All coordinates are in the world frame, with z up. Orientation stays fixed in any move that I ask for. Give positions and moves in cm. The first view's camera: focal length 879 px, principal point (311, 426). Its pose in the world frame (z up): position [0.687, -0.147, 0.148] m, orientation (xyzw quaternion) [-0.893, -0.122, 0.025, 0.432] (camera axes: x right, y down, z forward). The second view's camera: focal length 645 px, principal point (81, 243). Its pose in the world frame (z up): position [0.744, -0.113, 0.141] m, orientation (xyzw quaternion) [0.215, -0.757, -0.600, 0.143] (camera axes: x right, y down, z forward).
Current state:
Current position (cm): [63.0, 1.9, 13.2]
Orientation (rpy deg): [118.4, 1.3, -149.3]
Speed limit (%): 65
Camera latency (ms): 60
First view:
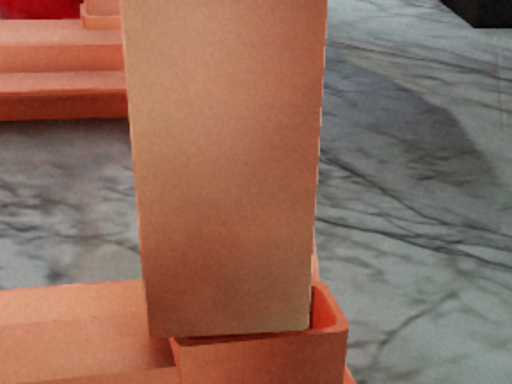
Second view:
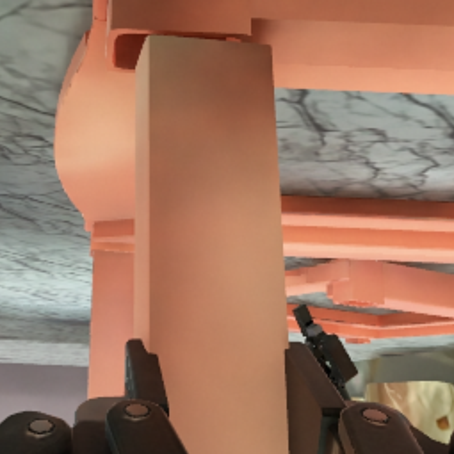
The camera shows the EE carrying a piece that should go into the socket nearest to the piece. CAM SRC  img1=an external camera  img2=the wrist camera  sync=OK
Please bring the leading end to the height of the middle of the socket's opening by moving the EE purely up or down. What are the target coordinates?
[63.0, 1.9, 13.0]
